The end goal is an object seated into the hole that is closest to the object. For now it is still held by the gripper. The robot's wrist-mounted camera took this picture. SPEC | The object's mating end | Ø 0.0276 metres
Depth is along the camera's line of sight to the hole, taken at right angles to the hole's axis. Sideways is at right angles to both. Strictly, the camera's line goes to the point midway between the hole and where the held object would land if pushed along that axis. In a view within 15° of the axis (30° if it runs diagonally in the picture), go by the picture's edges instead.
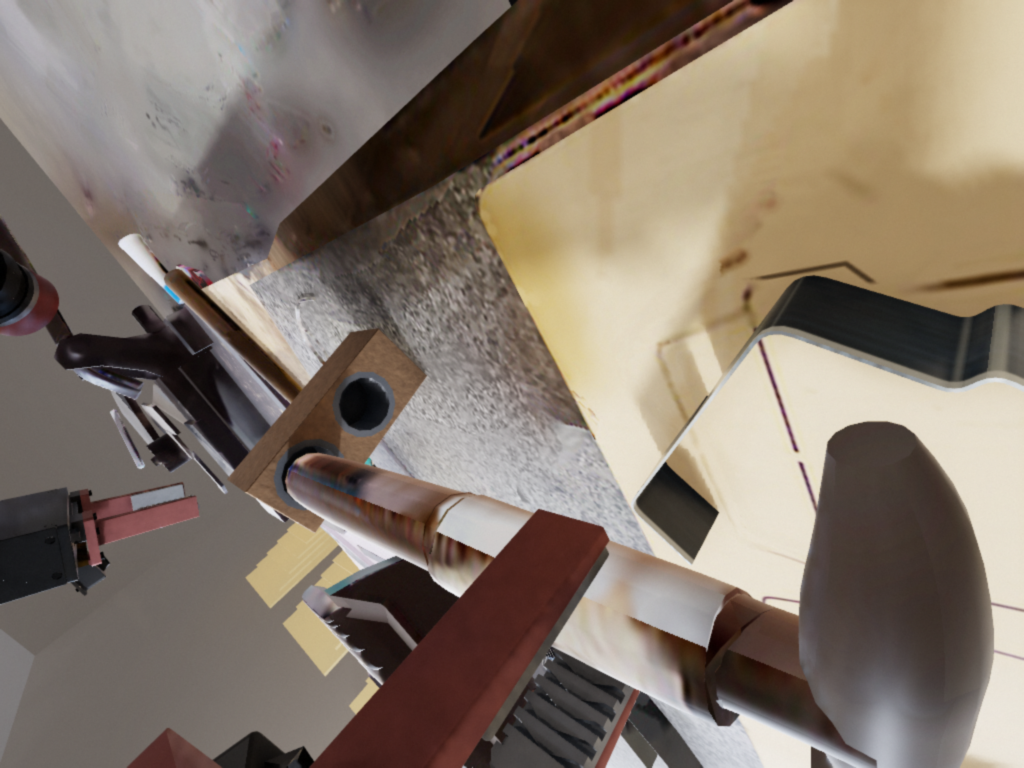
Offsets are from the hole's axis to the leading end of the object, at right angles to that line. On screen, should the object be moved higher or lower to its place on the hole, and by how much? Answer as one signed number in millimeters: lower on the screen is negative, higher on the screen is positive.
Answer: +1.6 mm
